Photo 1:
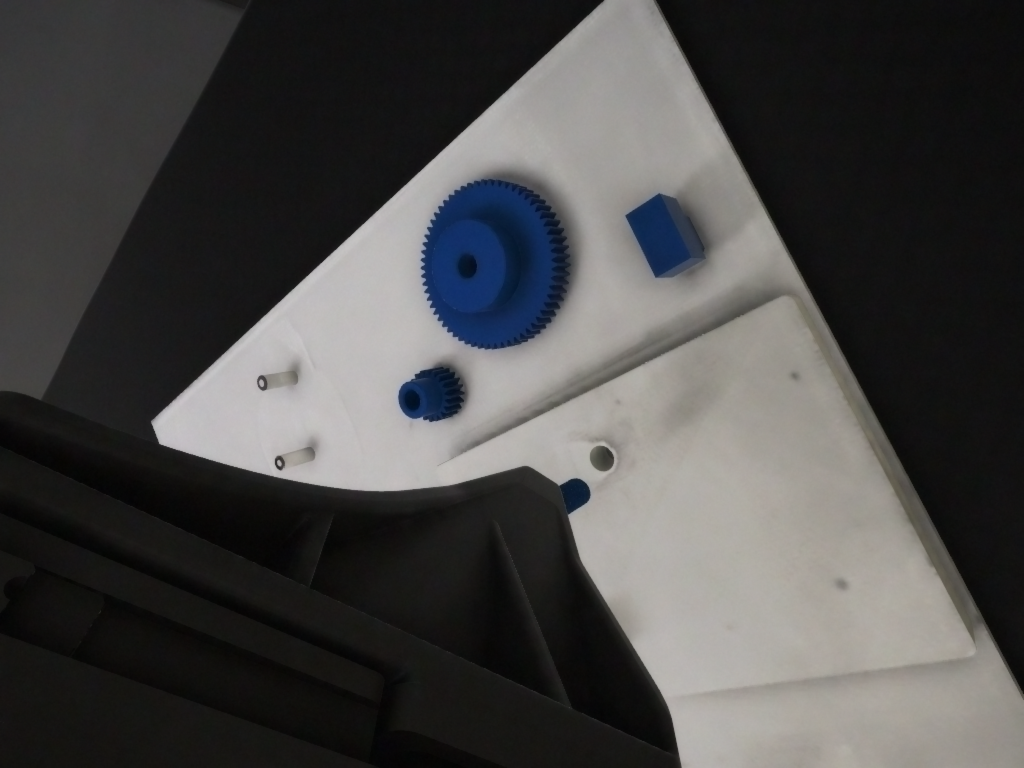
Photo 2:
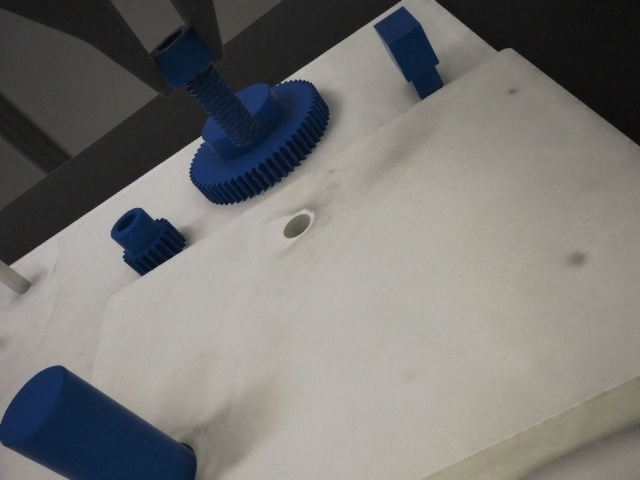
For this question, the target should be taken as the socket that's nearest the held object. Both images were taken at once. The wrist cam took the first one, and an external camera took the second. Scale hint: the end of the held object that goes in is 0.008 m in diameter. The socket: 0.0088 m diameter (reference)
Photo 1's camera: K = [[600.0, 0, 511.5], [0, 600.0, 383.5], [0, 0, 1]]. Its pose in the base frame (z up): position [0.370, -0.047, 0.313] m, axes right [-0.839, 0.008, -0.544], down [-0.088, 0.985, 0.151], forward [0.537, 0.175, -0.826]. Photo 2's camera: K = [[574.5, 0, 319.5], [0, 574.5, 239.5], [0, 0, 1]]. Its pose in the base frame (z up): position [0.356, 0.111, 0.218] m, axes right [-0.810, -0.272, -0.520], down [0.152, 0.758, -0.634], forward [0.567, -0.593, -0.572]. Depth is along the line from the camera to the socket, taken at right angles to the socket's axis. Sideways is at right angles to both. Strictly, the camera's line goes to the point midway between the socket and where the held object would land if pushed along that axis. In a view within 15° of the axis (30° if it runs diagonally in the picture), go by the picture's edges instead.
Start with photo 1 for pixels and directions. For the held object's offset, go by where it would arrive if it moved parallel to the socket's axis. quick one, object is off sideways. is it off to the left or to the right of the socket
to the right
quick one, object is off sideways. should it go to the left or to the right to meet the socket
to the left
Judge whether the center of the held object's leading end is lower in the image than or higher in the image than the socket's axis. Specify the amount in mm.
lower, 0.3 mm
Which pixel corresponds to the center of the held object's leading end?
[578, 491]
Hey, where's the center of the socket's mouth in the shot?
[601, 458]
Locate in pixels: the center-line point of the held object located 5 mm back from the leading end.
[569, 496]
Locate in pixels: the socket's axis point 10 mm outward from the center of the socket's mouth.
[588, 466]
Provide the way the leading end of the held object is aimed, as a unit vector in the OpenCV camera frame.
[0.57, -0.14, 0.81]
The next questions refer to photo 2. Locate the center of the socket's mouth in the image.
[296, 225]
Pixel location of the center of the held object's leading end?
[248, 136]
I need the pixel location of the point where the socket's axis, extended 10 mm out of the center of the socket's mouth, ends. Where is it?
[276, 201]
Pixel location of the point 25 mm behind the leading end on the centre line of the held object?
[178, 52]
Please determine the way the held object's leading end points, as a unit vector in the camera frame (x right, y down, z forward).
[0.54, 0.63, 0.55]
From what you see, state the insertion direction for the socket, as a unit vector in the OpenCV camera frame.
[0.52, 0.63, 0.57]
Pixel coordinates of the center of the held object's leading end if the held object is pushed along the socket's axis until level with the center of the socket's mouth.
[317, 222]
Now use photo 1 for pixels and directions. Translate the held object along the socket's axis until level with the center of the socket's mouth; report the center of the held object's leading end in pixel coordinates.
[621, 462]
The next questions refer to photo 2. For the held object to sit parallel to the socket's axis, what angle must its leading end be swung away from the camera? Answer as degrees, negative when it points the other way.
1
